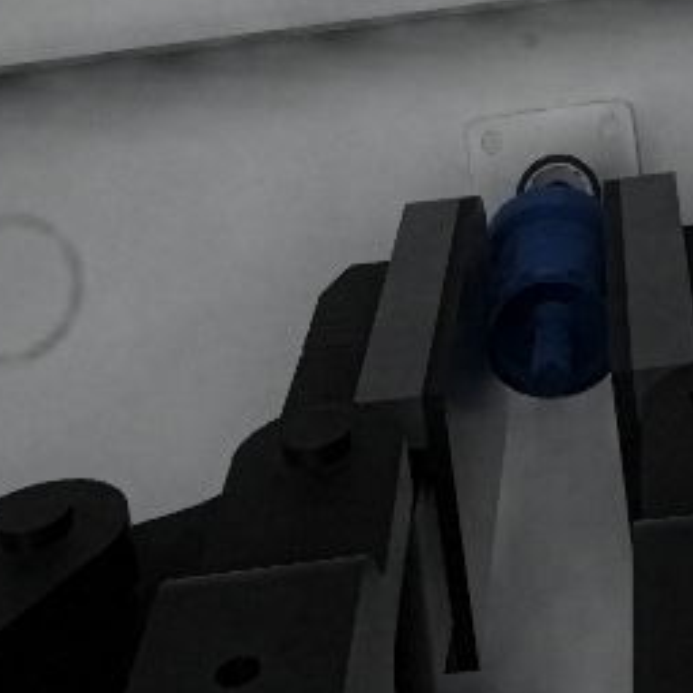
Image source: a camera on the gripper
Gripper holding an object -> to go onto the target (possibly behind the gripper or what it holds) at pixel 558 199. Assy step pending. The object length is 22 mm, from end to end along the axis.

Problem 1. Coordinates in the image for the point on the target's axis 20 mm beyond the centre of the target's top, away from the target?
(559, 206)
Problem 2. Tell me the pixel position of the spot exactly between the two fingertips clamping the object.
(554, 323)
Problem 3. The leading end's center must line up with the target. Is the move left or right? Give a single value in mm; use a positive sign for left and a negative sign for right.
0
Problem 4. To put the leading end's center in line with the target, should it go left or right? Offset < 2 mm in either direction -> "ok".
ok
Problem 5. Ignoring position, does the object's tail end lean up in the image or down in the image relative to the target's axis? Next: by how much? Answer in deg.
26.1° down
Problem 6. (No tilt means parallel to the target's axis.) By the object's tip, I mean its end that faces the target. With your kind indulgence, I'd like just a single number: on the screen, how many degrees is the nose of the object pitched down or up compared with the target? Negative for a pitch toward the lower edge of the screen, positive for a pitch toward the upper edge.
+26.1°
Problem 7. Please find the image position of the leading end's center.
(553, 250)
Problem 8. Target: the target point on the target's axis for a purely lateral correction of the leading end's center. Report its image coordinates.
(558, 200)
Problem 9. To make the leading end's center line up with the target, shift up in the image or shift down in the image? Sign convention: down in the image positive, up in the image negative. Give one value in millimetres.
-4
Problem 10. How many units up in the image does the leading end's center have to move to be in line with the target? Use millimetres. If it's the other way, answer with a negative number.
4
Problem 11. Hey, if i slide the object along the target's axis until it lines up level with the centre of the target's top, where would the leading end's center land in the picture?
(553, 247)
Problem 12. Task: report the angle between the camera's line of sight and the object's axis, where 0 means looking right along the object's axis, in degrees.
29.0
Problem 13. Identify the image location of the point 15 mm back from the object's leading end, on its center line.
(552, 338)
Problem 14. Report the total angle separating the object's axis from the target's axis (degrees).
26.1
